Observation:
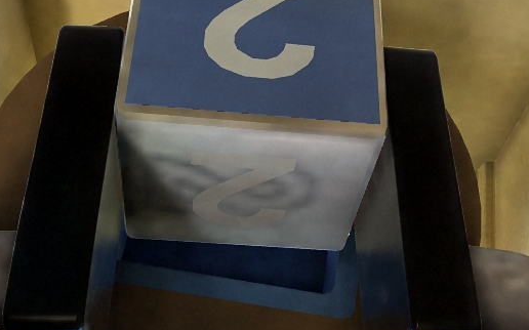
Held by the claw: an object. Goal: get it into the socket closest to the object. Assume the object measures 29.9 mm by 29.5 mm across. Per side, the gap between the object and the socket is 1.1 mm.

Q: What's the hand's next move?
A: Roll the object 7.1 degrees clockwise, as seen from its rear end. Shift the object 2 mm toward the camera. Then slide it straight in.
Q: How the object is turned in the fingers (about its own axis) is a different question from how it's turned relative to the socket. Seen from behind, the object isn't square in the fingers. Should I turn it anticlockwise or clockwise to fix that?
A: anticlockwise
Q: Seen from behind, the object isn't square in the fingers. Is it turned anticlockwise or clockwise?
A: clockwise
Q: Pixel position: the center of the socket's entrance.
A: (237, 177)
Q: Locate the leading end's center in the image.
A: (241, 156)
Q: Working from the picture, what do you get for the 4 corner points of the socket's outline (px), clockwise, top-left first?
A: (152, 74), (355, 111), (334, 296), (97, 256)
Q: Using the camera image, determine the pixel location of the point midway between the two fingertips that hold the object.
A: (247, 81)
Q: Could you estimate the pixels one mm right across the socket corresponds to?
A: 6.9
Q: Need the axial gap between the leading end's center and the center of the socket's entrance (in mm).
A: 2 mm
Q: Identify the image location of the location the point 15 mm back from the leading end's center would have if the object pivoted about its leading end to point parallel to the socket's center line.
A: (248, 94)
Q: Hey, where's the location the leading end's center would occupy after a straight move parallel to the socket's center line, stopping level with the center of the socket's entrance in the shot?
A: (240, 164)
